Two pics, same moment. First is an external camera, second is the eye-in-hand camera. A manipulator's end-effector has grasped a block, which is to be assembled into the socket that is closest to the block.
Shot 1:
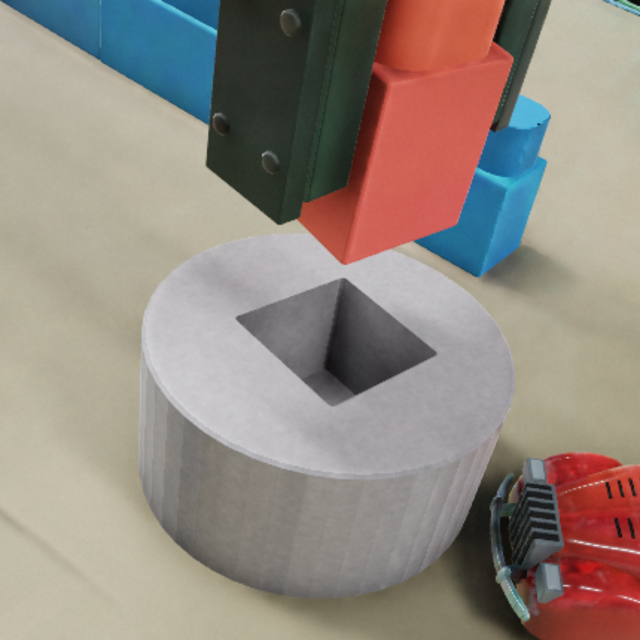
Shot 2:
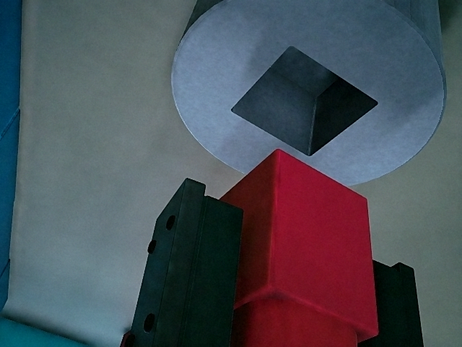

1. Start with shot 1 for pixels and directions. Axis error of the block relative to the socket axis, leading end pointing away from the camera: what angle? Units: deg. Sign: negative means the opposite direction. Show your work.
If it were straight, the block would be seen about 60° from end-on
It's seen about 55° from end-on
Its tail end leans 60 - 55 = 5° toward the camera, so its leading end points away from the camera
Answer: 5
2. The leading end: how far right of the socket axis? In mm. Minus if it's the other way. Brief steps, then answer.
Leading end at x=354, y=198, socket at x=338, y=336
Gap along the axis ≈ 36.4 mm
Pushed straight in, it lands at x=328, y=333
Its miss has a component of 10.7 px left
Scale that way ≈ 4.34 px/mm
Offset = 10.7 / 4.34 = 2.5 mm
Answer: -2.5
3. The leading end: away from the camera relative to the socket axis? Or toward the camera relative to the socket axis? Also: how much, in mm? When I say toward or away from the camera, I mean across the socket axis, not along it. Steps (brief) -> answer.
Shot 1: leading end at x=354, y=198, socket at x=338, y=336
Shot 2: leading end at x=286, y=202, socket at x=301, y=107
Let g be the gap along the axis, d the offset away from shot 1's camera, and s the offset to the right in shot 1
s ≈ -2.5 mm
In shot 1 it looks 28.5 mm out along the axis: 0.78 g + 0.63 d = 28.5
In shot 2 it looks 0.1 mm across the axis (right is positive): -0.98 d - 0.19 s = 0.1
Solving: g = 36.2 mm, d = 0.4 mm
Answer: away, 0.4 mm
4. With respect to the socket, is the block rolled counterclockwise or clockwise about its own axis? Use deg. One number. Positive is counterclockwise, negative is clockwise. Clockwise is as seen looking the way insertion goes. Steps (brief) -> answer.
Across its leading end, its midline runs from x=309, y=155 to x=404, y=244
Matched to the socket, that would run from x=306, y=156 to x=406, y=244
So it's rolled about 2° clockwise
Answer: -2
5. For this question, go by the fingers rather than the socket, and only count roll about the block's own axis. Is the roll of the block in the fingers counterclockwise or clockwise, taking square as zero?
clockwise
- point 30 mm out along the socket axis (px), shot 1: x=361, y=228
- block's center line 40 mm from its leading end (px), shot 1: x=399, y=15
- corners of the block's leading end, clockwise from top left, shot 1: x=247, y=171, x=364, y=141, x=458, y=225, x=343, y=267
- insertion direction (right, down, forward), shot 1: [-0.24, 0.75, 0.62]
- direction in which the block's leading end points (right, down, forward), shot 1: [-0.27, 0.68, 0.68]
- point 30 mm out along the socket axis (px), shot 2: x=289, y=179
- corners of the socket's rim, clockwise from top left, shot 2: x=290, y=44, x=379, y=103, x=309, y=157, x=229, y=110
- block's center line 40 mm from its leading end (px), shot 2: x=280, y=339
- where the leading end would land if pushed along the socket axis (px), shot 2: x=300, y=112
